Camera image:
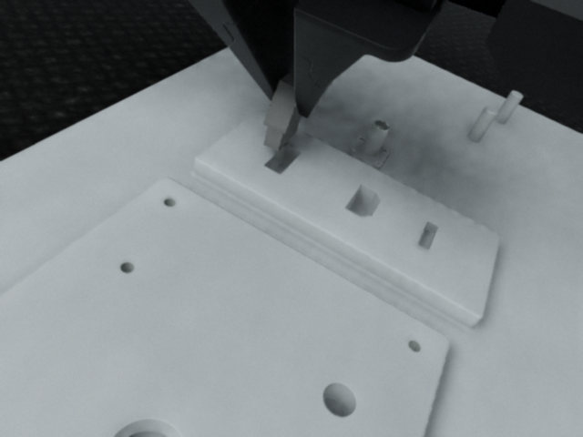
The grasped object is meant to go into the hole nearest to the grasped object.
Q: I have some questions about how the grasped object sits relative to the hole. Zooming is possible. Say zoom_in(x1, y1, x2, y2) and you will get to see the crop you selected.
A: zoom_in(220, 70, 360, 210)
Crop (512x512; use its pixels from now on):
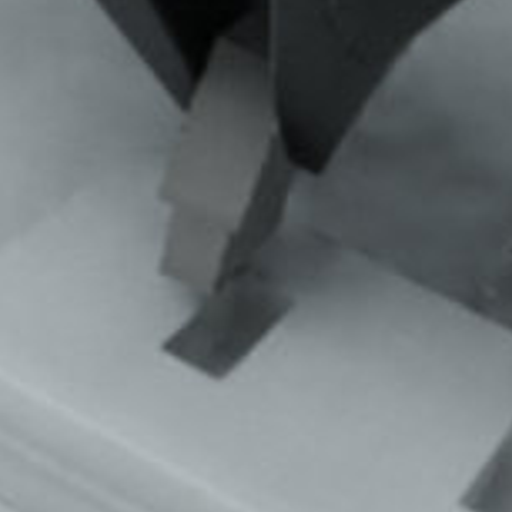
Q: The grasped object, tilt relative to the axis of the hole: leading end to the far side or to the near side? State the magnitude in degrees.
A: 0°
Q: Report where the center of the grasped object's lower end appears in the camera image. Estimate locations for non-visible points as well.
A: (221, 247)
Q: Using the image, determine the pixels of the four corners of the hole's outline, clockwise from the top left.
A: (159, 347), (242, 270), (299, 300), (220, 380)
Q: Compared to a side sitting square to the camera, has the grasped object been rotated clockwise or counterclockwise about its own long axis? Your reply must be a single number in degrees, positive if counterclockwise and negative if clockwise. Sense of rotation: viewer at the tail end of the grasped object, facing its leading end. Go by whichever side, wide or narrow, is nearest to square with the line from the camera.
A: -17
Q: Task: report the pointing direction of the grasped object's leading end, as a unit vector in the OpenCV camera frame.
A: [-0.23, 0.70, 0.67]
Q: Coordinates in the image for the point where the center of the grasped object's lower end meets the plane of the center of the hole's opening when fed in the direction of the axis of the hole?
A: (209, 287)
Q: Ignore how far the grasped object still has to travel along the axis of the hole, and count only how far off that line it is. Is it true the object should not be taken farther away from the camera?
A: Yes
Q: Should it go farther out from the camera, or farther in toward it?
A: Farther in toward the camera, 5.3 mm.
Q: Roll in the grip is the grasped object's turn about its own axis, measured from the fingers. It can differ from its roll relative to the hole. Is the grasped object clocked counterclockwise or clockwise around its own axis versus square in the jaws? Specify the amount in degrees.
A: counterclockwise, 2°
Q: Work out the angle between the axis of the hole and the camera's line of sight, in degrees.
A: 54°
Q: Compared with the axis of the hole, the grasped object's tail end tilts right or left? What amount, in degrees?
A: left, 1°
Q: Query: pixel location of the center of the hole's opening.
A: (231, 323)
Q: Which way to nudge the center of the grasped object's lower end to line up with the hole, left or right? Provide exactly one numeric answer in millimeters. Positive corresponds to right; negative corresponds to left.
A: 3.5
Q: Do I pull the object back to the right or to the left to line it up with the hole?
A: right
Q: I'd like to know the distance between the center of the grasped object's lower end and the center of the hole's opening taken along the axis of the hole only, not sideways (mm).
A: 5.6 mm
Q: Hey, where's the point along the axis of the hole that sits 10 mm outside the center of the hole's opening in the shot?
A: (254, 250)
